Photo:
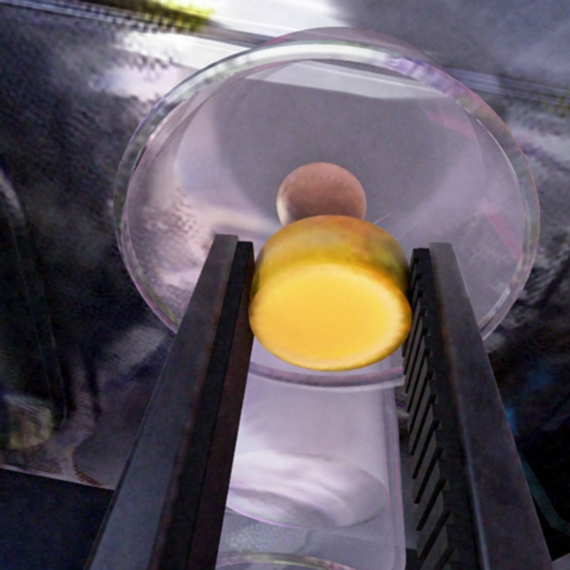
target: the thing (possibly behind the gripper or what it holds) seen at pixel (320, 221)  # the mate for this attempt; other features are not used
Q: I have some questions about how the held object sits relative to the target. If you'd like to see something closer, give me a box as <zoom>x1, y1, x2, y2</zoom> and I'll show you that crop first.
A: <zoom>200, 120, 470, 390</zoom>
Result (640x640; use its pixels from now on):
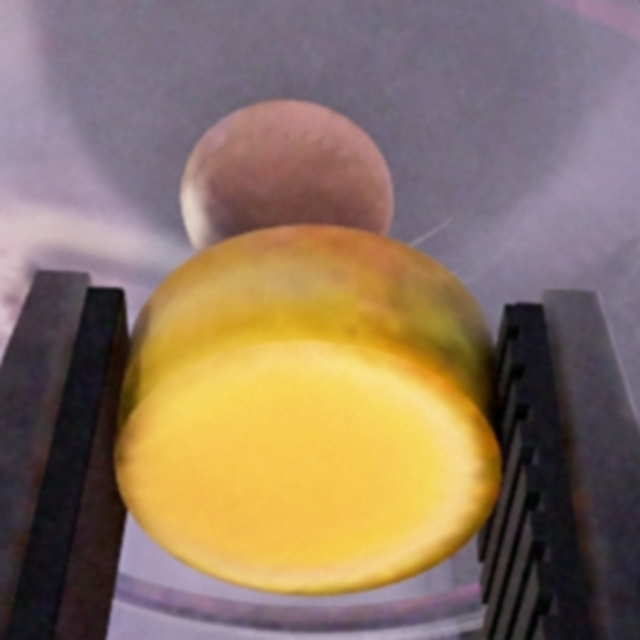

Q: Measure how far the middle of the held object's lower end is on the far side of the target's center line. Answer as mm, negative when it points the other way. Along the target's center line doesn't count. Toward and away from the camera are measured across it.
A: -7.6

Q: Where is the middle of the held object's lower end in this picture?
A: (309,363)

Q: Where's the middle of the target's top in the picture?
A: (284,240)

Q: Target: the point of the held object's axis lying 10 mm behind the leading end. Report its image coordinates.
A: (303,444)

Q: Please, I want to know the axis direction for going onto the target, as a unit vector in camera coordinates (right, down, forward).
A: [0.11, -0.67, 0.74]

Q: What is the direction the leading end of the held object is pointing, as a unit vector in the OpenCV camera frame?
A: [0.11, -0.69, 0.72]

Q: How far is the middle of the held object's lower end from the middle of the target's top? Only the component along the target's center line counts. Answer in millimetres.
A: 29.2 mm

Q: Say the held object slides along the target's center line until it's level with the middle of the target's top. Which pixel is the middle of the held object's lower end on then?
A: (322,184)

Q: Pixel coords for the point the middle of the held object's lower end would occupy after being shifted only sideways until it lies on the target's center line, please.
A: (264,420)

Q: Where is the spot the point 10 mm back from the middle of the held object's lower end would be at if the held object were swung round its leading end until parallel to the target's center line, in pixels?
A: (303,441)
